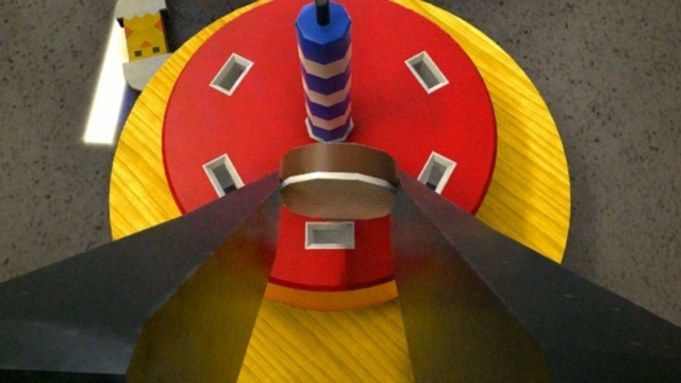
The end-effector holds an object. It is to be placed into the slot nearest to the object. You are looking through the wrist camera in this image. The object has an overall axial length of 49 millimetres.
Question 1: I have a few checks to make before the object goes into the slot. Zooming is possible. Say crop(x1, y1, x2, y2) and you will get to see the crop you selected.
crop(300, 160, 410, 270)
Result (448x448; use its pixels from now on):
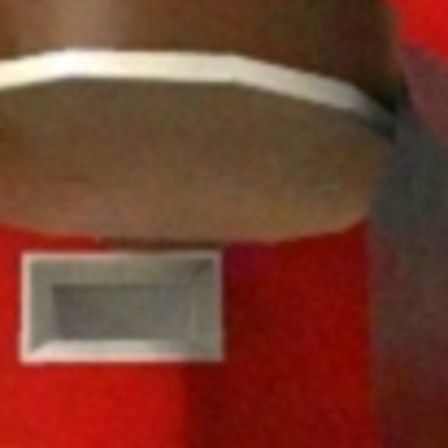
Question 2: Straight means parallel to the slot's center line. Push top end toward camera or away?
away
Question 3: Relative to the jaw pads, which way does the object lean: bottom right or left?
right
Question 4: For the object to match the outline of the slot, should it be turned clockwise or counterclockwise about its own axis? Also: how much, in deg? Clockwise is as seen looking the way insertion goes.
counterclockwise, 3 deg
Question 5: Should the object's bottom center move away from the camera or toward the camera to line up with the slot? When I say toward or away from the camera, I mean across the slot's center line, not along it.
toward
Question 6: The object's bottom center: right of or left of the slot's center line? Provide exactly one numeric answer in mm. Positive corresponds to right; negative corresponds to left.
+3
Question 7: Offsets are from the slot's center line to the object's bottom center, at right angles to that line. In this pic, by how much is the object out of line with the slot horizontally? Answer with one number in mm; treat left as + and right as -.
-3 mm
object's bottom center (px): (165, 239)
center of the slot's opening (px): (121, 306)
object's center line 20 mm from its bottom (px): (161, 162)
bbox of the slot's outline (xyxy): [36, 265, 207, 347]
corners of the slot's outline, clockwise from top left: (37, 267), (205, 265), (207, 345), (36, 347)
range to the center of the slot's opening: 16.1 cm
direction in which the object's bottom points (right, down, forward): [0.01, 0.29, 0.96]
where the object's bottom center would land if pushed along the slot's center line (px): (165, 246)
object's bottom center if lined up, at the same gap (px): (121, 300)
